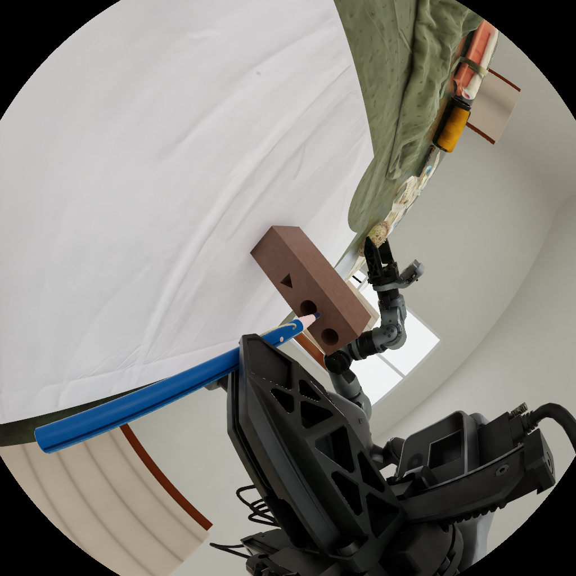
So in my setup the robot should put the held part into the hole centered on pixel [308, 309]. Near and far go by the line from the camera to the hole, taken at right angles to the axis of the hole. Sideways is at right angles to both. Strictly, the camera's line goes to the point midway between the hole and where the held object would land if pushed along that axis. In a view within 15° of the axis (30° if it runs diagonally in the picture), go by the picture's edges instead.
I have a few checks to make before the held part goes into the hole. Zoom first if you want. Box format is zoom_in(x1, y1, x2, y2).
zoom_in(260, 270, 360, 370)
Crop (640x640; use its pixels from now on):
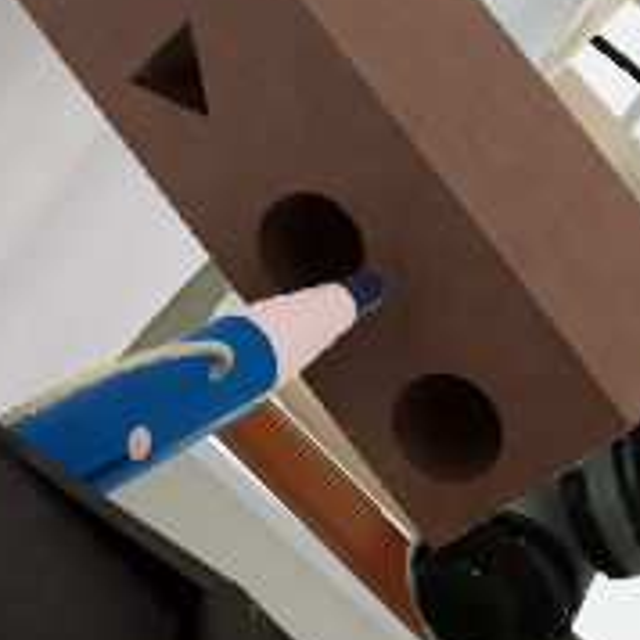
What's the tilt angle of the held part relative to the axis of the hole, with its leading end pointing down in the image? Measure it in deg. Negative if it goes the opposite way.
5
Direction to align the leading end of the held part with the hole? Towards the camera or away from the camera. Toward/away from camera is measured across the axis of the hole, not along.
Away
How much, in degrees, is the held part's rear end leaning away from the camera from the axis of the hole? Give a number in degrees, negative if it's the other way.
4
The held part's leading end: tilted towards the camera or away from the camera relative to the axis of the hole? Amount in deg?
Towards, 4 deg
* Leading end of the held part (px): [381, 280]
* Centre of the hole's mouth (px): [309, 249]
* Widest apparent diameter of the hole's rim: 120 px
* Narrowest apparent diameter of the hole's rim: 102 px
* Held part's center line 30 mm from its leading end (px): [170, 395]
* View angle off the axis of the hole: 31 deg
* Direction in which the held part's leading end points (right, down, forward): [0.60, -0.18, 0.78]
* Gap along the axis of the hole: 0.11 cm
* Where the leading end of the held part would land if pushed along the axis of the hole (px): [386, 276]
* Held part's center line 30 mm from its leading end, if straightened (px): [209, 410]
